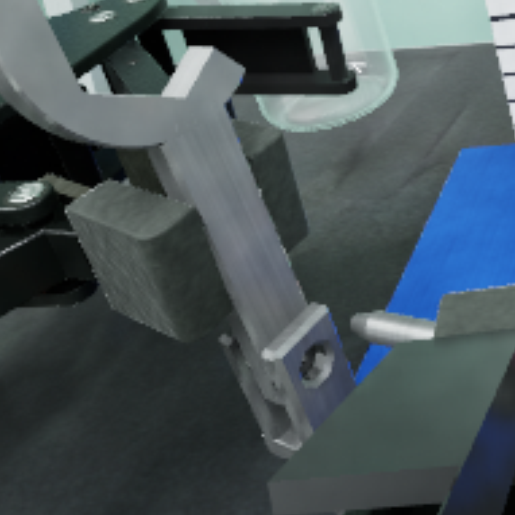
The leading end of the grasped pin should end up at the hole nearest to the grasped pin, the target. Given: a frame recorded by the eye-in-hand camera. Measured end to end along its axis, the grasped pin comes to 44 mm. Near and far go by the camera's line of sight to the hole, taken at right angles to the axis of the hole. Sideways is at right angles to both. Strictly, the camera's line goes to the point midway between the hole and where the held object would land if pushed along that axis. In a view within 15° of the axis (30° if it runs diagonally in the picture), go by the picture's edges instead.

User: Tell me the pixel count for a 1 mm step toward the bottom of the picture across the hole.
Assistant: 7.0

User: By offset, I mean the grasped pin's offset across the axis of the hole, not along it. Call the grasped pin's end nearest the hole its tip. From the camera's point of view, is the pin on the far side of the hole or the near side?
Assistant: The far side

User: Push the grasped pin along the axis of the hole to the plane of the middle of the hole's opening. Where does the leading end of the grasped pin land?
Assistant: [345, 319]

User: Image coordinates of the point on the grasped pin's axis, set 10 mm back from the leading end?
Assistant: [406, 333]

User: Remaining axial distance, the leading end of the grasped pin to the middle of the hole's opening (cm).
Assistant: 0.2 cm

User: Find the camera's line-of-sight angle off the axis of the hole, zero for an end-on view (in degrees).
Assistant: 50.1 deg

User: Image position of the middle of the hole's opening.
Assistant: [316, 363]

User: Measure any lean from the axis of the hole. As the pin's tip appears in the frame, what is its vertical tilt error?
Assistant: Tip tilted down

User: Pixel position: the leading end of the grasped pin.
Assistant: [354, 322]
